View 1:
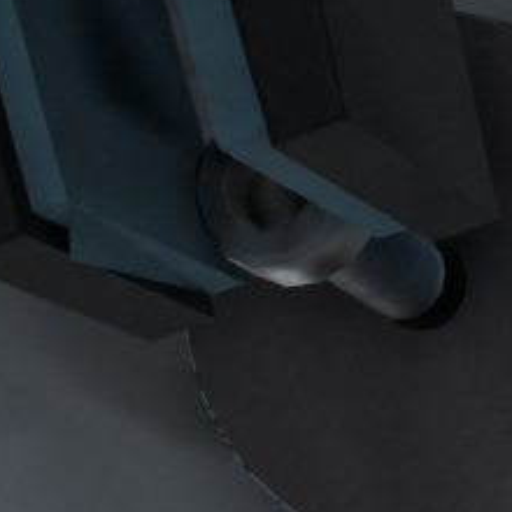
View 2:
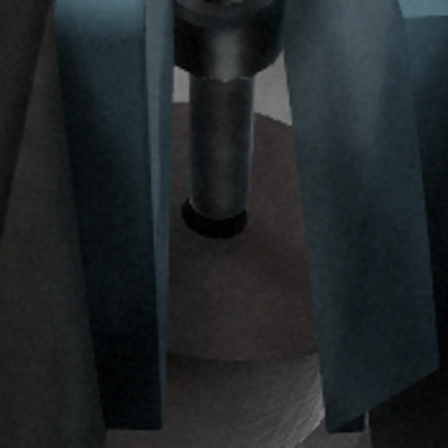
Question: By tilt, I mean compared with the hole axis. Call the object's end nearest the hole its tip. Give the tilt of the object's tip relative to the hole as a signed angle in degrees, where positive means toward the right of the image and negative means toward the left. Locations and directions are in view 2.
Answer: +8°
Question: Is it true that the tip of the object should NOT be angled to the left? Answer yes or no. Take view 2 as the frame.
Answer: no
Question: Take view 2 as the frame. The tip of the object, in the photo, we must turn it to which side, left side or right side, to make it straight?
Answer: left
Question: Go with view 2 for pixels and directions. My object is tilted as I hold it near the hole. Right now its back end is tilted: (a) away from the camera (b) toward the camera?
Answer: b
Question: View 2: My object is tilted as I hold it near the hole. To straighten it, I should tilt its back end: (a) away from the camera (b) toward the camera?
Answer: a
